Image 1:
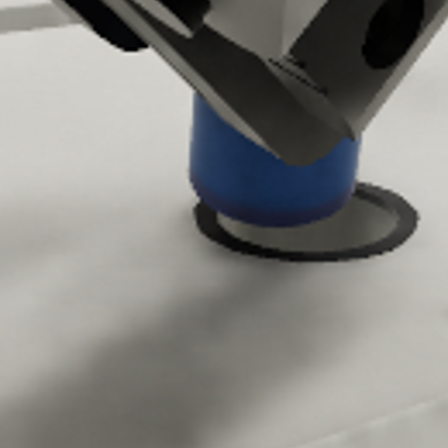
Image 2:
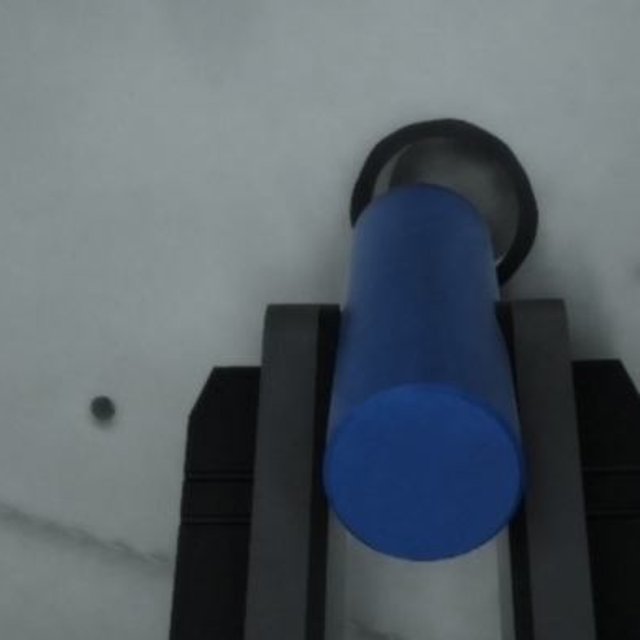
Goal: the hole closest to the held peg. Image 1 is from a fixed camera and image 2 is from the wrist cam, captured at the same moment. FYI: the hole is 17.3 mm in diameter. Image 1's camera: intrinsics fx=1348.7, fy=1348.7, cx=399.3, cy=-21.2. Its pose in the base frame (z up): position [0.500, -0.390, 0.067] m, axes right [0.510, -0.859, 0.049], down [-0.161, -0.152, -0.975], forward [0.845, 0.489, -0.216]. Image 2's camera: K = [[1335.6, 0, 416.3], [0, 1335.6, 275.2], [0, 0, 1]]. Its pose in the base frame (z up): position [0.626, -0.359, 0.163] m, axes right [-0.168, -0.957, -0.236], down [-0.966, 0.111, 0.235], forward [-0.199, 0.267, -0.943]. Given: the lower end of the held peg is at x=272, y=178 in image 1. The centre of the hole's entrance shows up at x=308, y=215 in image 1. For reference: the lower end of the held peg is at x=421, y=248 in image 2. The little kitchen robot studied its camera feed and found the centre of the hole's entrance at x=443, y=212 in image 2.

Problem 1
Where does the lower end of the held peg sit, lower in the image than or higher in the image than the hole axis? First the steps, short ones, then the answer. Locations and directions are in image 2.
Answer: Leading end at x=421, y=248, hole at x=443, y=212
Gap along the axis ≈ 4.2 mm
Pushed straight in, it lands at x=429, y=240
Its miss has a component of 29.4 px toward the bottom of the picture
Scale that way ≈ 8.45 px/mm
Offset = 29.4 / 8.45 = 3.5 mm
Final answer: lower
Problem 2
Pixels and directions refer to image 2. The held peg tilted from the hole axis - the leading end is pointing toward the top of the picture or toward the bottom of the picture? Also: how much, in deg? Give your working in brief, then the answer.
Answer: Leading end at x=421, y=248
50 mm back along its center line: x=420, y=476
If it were straight, that would be at x=271, y=387
The difference has a component of 85.0 px toward the bottom of the picture
At about 12.02 px/mm, that's 85.0 / 12.02 = 7.1 mm
Its tail end leans asin(7.1 / 50) = 8° that way, so its leading end points toward the top of the picture
Final answer: up, 8°
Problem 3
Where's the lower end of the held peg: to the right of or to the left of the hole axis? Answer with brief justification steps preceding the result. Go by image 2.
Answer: Leading end at x=421, y=248, hole at x=443, y=212
Gap along the axis ≈ 4.2 mm
Pushed straight in, it lands at x=429, y=240
Its miss has a component of 14.1 px to the left
Scale that way ≈ 8.43 px/mm
Offset = 14.1 / 8.43 = 1.7 mm
Final answer: left
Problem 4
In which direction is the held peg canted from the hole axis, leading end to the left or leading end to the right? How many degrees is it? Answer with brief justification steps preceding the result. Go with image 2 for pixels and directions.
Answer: Leading end at x=421, y=248
50 mm back along its center line: x=420, y=476
If it were straight, that would be at x=271, y=387
The difference has a component of 141.8 px to the right
At about 12.3 px/mm, that's 141.8 / 12.3 = 11.5 mm
Its tail end leans asin(11.5 / 50) = 13° that way, so its leading end points to the left
Final answer: left, 13°
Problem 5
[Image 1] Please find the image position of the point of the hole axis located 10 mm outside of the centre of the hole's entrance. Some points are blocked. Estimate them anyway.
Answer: x=312, y=116
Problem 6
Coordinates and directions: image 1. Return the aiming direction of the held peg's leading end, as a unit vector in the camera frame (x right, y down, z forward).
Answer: [-0.13, 0.88, 0.46]
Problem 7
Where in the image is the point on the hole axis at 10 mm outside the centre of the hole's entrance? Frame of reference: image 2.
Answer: x=423, y=229
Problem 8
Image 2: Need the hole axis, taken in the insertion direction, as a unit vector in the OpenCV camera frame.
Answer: [0.24, -0.24, 0.94]
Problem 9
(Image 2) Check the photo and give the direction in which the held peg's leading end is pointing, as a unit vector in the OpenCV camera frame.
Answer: [0.00, -0.38, 0.93]
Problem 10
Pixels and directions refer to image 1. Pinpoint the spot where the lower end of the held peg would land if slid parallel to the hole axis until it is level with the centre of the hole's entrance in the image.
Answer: x=270, y=219
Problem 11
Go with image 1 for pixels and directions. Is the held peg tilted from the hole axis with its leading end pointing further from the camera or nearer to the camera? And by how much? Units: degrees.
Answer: further, 15°
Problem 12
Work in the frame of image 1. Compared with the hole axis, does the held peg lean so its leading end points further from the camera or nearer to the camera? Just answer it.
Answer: further
